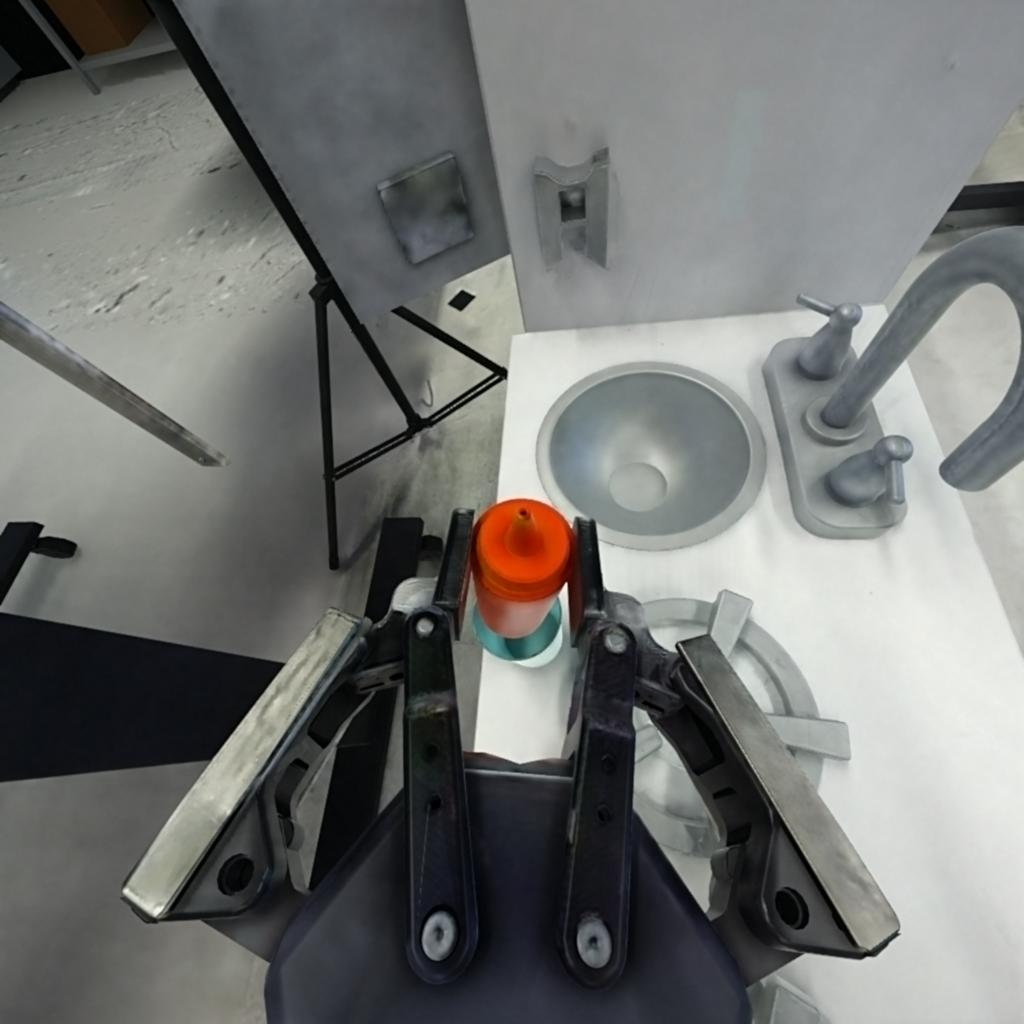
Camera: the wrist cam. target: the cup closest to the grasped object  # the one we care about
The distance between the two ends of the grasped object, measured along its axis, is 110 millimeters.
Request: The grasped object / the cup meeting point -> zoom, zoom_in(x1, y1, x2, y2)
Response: zoom_in(300, 420, 600, 720)
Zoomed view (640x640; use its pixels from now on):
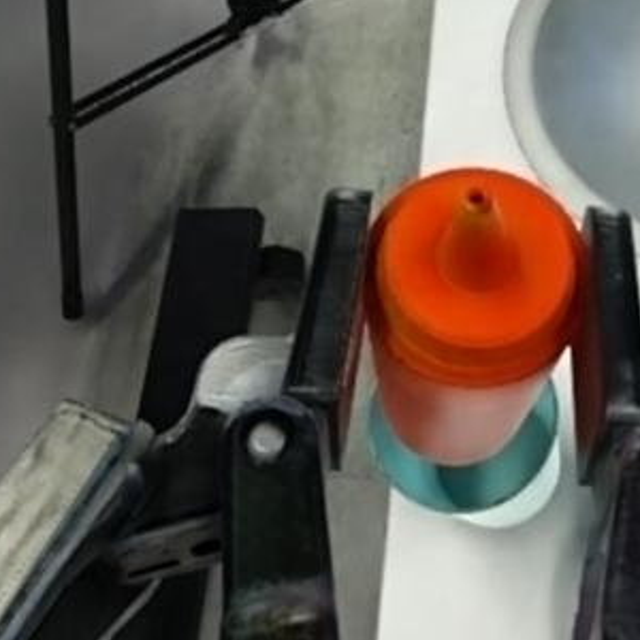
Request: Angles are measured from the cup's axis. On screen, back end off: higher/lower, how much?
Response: Lower, 1.7°
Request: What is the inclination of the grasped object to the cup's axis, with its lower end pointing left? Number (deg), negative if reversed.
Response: 11.7
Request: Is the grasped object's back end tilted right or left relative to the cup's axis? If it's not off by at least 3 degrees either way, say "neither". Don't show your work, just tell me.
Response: right
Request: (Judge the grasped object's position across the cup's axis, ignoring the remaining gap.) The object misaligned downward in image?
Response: No
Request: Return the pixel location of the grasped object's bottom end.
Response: [453, 390]
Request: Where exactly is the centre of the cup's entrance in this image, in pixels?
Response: [460, 411]
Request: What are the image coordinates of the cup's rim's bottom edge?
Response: [461, 509]
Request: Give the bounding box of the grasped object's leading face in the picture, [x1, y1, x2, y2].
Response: [380, 319, 526, 466]
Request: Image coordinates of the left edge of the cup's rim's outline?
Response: [369, 415]
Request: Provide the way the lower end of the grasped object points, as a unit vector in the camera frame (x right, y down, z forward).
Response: [-0.04, 0.40, 0.92]
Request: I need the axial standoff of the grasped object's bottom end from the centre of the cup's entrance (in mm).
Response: 11.9 mm
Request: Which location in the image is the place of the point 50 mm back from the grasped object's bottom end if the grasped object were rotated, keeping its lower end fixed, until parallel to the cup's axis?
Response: [409, 325]
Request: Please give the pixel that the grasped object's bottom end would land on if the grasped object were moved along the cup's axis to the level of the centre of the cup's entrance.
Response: [462, 402]
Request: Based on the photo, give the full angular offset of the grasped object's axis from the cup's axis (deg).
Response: 11.8 degrees
